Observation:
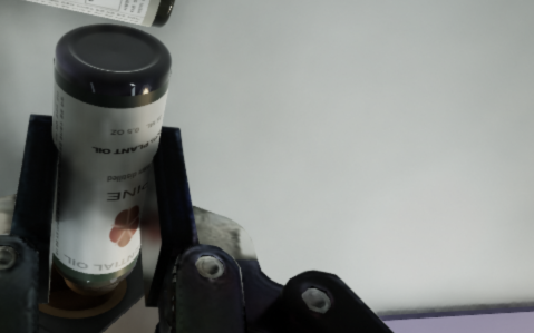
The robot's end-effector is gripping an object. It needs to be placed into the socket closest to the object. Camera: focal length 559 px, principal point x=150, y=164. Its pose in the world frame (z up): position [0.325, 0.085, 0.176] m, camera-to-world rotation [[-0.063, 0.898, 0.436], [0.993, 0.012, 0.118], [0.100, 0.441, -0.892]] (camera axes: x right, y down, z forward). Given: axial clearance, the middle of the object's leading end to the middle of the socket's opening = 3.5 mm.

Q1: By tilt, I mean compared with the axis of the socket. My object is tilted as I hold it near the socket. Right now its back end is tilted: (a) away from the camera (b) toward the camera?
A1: b

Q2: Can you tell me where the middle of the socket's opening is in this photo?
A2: x=73, y=281

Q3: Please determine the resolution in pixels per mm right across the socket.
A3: 3.6

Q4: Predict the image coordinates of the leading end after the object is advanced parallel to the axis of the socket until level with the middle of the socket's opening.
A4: x=91, y=282

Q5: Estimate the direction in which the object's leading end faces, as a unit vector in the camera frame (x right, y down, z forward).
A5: [-0.13, 0.76, 0.63]

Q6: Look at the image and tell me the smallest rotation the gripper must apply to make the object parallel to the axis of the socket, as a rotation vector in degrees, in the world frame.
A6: [-1, -14, -1]

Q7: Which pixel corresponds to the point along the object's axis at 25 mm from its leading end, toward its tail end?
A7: x=98, y=208

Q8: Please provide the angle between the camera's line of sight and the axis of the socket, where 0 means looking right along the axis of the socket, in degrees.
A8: 52.2

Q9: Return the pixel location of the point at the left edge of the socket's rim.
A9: x=29, y=278

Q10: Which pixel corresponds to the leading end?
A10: x=92, y=272

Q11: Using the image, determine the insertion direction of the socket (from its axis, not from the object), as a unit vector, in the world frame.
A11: [1.00, -0.06, 0.00]

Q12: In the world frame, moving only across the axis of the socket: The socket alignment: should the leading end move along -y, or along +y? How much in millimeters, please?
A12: 5.0 mm -y

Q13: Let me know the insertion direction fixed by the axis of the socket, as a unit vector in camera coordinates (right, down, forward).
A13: [-0.12, 0.90, 0.43]
